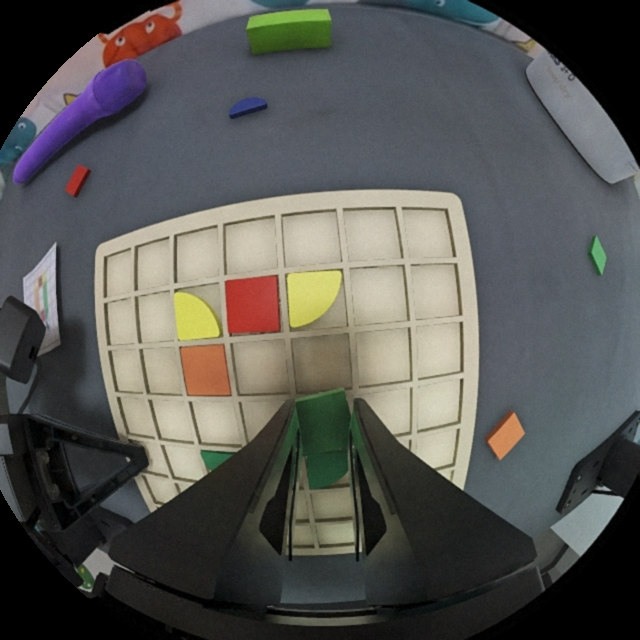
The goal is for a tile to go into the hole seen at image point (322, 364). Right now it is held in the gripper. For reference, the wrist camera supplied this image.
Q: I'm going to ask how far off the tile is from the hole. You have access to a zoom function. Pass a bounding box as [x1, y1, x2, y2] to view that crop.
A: [170, 330, 410, 570]
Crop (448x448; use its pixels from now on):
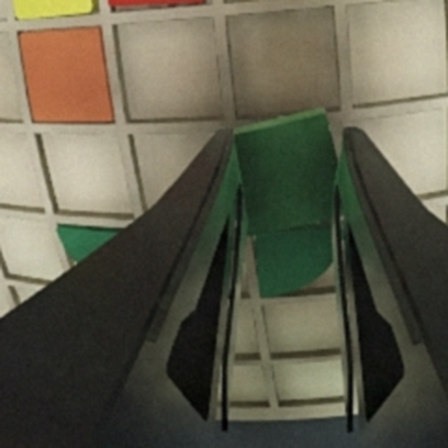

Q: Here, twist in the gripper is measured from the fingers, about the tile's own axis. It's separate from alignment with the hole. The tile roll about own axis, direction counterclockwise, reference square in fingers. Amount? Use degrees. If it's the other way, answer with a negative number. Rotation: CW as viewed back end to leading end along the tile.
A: 14.0

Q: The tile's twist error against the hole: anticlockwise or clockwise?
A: The twist error is anticlockwise.

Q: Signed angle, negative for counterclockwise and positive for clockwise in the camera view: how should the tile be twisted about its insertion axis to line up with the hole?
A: 9.5°

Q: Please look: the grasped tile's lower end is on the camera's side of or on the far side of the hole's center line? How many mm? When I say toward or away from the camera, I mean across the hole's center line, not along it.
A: far side, 21.1 mm

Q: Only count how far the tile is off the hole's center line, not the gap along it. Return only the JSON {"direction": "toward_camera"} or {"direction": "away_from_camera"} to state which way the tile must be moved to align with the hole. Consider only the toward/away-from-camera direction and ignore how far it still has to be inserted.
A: {"direction": "toward_camera"}
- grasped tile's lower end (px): (282, 170)
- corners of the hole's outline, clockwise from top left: (225, 15), (333, 6), (341, 110), (236, 119)
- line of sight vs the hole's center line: 12.2°
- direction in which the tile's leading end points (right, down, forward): [0.02, -0.02, 1.00]

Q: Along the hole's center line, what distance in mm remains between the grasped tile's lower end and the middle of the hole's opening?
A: Hard to tell from nearly end-on: about 7 to 19 mm. A side view would help.
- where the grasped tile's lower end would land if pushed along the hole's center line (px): (282, 143)
